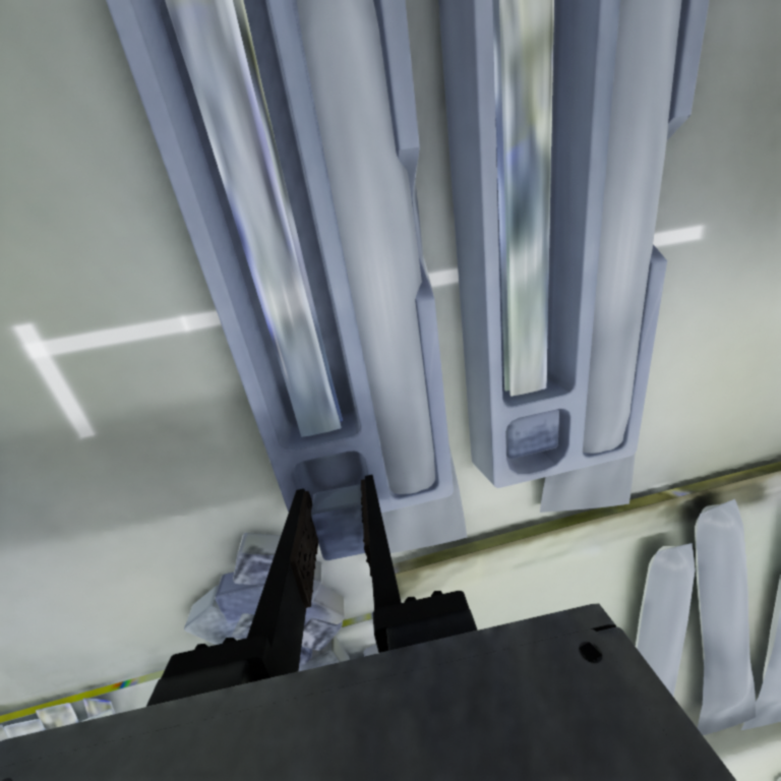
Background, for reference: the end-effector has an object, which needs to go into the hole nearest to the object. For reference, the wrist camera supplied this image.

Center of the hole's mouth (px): [333, 485]
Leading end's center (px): [344, 510]
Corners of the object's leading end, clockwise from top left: [312, 491], [364, 481], [374, 527], [325, 537]
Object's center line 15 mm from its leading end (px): [344, 530]
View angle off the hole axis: 37.5 deg
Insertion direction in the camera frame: [-0.16, -0.38, 0.91]
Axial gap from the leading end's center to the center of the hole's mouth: 2.7 mm
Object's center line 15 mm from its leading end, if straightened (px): [345, 530]
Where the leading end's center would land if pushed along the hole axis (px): [344, 506]
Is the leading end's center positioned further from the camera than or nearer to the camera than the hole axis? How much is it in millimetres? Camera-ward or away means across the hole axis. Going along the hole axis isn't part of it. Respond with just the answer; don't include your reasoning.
Further, 15.0 mm
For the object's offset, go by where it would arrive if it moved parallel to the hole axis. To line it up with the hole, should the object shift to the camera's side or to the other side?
the camera's side
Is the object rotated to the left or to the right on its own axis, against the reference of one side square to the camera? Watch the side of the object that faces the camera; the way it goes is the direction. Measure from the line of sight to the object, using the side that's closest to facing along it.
Left
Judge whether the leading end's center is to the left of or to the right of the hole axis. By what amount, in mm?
Right, 5.1 mm
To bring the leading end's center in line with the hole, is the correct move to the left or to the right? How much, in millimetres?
Left, 5.1 mm
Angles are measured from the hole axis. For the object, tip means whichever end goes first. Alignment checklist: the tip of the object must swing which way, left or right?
left
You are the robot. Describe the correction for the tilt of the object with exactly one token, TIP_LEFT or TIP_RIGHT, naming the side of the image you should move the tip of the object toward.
TIP_LEFT
